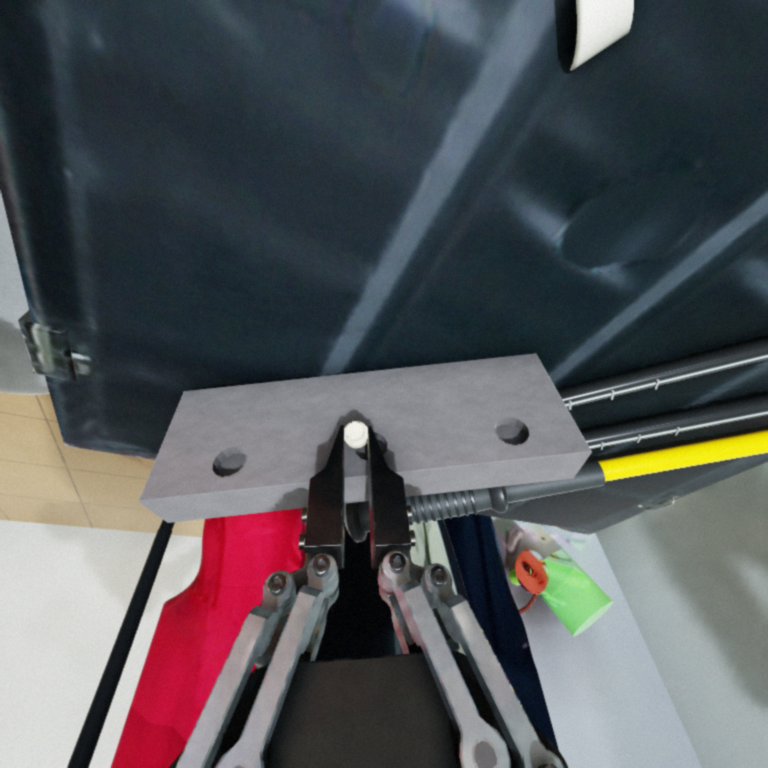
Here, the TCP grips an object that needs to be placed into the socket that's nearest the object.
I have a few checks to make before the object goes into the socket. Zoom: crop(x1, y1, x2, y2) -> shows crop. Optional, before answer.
crop(320, 390, 420, 490)
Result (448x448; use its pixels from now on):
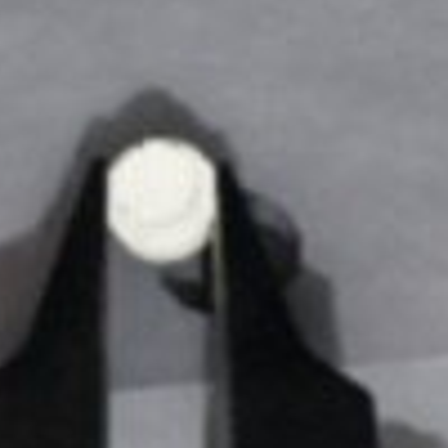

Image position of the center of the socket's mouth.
(227, 250)

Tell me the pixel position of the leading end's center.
(166, 208)

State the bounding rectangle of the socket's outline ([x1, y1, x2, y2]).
[153, 189, 302, 316]

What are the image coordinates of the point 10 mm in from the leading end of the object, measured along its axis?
(155, 181)

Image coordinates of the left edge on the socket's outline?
(154, 266)

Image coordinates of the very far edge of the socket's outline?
(214, 190)

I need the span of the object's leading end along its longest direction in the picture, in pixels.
112

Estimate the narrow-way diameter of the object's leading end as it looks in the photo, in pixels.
106

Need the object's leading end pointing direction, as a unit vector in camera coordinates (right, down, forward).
[0.04, 0.40, 0.92]

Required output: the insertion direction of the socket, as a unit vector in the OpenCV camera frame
[0.07, 0.67, 0.74]

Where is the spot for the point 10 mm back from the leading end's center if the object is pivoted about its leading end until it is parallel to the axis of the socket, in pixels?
(153, 152)

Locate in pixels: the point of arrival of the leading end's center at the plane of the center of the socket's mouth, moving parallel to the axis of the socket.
(171, 229)

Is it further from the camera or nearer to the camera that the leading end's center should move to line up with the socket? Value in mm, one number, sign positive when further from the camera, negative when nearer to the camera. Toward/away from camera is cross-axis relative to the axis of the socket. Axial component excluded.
-4

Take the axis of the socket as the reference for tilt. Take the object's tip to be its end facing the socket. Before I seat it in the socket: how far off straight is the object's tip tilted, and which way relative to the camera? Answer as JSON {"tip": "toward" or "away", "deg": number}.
{"tip": "away", "deg": 19}

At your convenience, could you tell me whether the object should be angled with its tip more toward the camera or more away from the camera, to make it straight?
Toward
